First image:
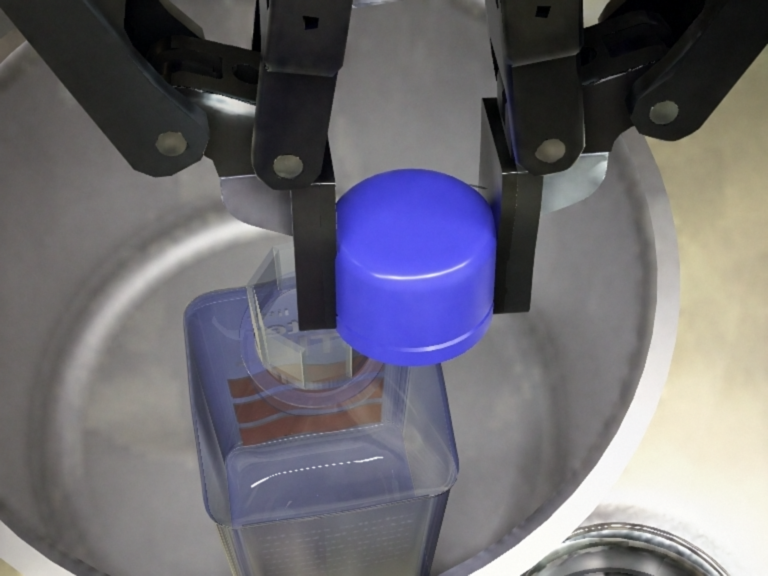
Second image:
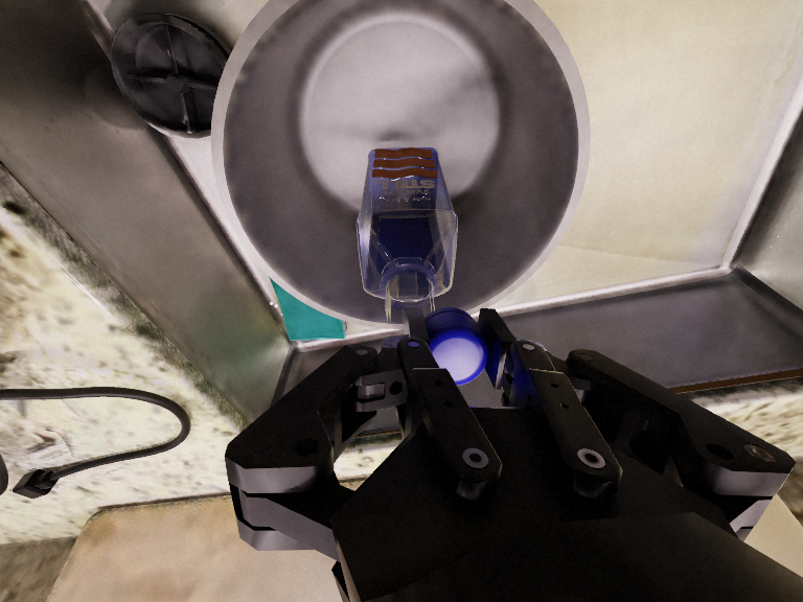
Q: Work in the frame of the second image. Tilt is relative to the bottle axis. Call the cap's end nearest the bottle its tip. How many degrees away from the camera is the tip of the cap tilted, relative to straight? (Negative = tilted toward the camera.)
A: 18°

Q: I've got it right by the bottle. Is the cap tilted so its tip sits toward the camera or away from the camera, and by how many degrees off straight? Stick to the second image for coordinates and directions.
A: Tip away from the camera, 18°

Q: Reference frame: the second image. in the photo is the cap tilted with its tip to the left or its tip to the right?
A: left

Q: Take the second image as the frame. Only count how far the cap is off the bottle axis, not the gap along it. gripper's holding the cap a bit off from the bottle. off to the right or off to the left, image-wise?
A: to the right

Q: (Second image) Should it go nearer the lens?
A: Yes
